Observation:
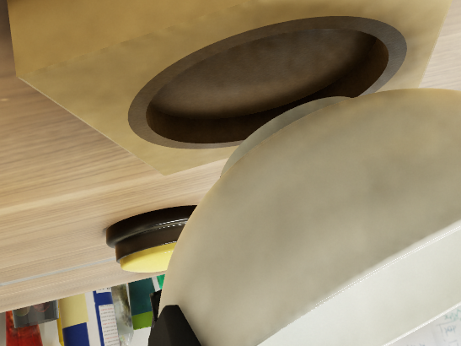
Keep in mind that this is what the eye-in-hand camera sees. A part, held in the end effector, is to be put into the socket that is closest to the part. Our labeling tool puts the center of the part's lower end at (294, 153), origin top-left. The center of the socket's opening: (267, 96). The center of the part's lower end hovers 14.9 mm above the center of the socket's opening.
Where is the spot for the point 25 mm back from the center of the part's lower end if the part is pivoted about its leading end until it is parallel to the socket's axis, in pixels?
(313, 221)
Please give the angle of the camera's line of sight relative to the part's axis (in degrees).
64
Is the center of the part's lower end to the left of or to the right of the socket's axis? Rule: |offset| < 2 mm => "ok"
Right
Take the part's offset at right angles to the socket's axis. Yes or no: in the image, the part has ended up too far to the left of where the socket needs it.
No
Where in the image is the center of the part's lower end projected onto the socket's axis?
(278, 138)
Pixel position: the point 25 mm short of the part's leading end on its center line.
(329, 211)
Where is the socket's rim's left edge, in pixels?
(152, 130)
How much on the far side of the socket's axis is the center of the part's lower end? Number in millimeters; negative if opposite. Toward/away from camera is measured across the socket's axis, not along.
22.2
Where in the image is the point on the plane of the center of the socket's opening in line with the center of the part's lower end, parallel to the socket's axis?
(283, 115)
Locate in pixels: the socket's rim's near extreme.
(250, 41)
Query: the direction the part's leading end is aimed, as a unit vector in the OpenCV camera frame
[-0.41, -0.77, 0.49]
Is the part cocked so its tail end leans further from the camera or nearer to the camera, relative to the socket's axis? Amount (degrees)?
11° nearer
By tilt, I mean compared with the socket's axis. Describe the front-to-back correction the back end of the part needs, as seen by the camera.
Leaning away from the camera
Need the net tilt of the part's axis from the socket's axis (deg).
18
